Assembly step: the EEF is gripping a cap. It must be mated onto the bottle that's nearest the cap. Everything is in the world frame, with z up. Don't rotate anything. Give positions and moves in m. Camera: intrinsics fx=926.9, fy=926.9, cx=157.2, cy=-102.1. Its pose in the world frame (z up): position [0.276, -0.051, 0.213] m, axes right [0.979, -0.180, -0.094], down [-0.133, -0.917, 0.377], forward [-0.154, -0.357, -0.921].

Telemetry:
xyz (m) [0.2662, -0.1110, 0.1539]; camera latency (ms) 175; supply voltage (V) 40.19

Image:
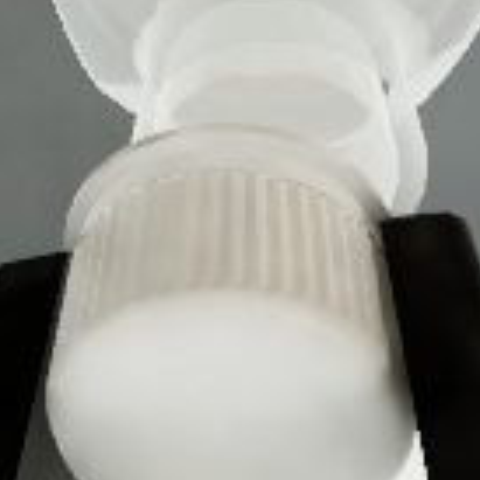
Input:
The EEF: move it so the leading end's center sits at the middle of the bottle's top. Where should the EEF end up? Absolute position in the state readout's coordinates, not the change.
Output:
[0.2701, -0.1097, 0.1467]
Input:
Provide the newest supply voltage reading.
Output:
40.19 V
